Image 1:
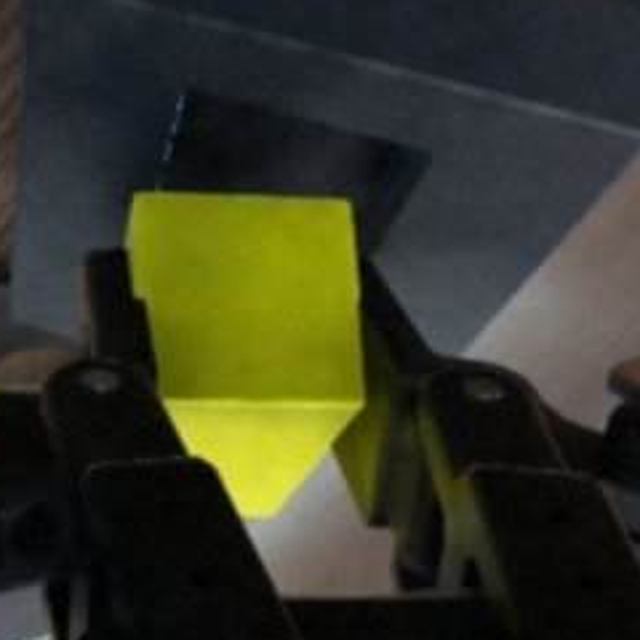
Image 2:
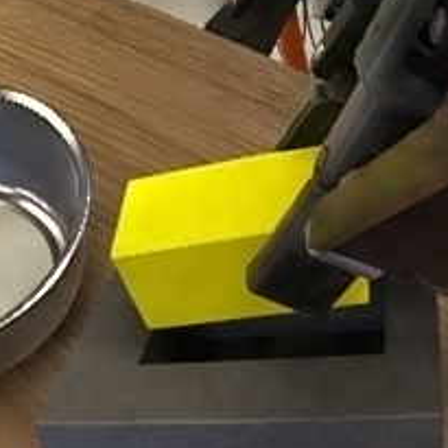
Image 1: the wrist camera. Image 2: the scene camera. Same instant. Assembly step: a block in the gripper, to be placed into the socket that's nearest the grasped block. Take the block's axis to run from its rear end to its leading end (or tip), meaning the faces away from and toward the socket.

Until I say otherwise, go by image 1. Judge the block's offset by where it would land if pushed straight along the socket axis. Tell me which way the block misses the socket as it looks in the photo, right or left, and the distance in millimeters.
Left, 5.9 millimeters

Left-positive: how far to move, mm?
-5.9 mm

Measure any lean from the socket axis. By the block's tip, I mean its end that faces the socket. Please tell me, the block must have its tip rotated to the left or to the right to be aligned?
To the right.

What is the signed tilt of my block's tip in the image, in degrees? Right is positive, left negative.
-14°

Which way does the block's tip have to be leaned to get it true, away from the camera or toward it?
Away

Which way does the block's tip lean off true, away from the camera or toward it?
Toward

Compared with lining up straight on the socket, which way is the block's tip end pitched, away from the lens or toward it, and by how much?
Toward the lens, 4°
